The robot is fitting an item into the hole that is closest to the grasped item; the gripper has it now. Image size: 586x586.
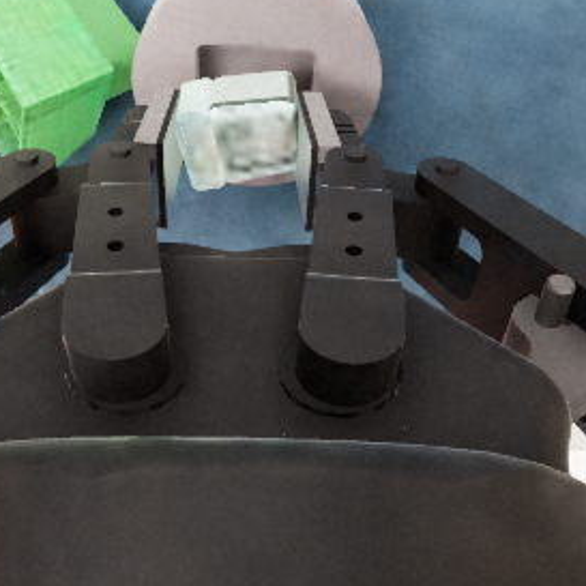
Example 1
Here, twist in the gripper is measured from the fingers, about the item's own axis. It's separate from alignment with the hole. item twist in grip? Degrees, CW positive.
-12.1°

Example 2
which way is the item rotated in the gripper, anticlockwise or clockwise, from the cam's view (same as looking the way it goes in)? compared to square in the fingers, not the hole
anticlockwise

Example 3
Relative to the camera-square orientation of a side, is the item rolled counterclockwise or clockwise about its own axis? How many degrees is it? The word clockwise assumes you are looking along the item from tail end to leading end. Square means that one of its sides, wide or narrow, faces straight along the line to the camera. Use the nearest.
Counterclockwise, 11.4 degrees

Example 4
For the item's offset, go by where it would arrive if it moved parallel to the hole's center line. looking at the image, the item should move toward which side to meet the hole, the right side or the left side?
the right side

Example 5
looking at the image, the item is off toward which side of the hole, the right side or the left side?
the left side

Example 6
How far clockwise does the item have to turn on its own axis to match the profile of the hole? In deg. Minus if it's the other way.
11.3

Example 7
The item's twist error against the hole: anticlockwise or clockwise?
The twist error is anticlockwise.

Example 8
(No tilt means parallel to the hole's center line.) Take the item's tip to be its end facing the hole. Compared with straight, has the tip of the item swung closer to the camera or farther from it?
farther

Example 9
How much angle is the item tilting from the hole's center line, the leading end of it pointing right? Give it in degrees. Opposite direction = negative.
-0.5
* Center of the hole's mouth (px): (256, 88)
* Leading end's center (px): (242, 110)
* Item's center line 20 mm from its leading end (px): (242, 146)
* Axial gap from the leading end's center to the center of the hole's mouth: 12 mm
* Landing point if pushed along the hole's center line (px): (242, 88)
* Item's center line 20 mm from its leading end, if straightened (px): (241, 150)
